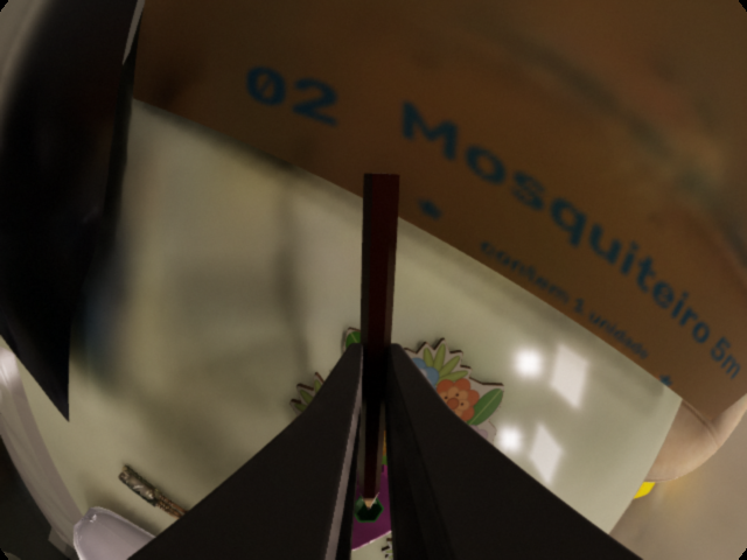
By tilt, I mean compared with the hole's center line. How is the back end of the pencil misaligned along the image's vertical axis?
Tilted up

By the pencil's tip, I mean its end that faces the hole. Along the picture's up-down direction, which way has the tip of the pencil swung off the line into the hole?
Downward

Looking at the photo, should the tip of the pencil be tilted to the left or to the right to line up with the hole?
To the right.

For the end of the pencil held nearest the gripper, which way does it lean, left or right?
right
